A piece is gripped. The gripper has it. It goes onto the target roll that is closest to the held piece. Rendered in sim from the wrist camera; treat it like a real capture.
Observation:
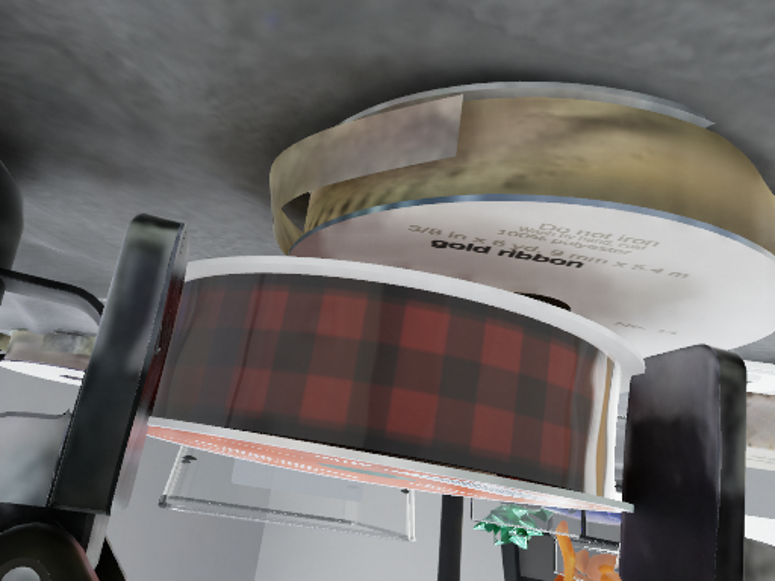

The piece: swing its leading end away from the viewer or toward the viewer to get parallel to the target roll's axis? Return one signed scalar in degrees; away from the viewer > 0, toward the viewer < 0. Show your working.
If it were straight, the piece would be seen about 77° from end-on
It's seen about 77° from end-on
Its tail end leans 77 - 77 = 0°
Answer: 0

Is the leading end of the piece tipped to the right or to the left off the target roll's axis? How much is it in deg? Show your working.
Leading end at (389, 346)
20 mm back along its center line: (373, 442)
If it were straight, that would be at (375, 443)
The difference has a component of 2.1 px to the left
At about 4.99 px/mm, that's 2.1 / 4.99 = 0.4 mm
Its tail end leans asin(0.4 / 20) = 1° that way, so its leading end points to the right
Answer: 1° right

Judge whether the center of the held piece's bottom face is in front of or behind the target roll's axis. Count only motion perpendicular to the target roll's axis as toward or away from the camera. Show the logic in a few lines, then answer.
Leading end at (389, 346), target roll at (452, 298)
Gap along the axis ≈ 11.0 mm
Pushed straight on, it lands at (396, 296)
Its miss has a component of 5.3 px away from the viewer
Scale that way ≈ 1.4 px/mm
Offset = 5.3 / 1.4 = 3.8 mm
Answer: Behind
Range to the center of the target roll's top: 14.1 cm
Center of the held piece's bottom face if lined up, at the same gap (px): (446, 350)
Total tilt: 1°
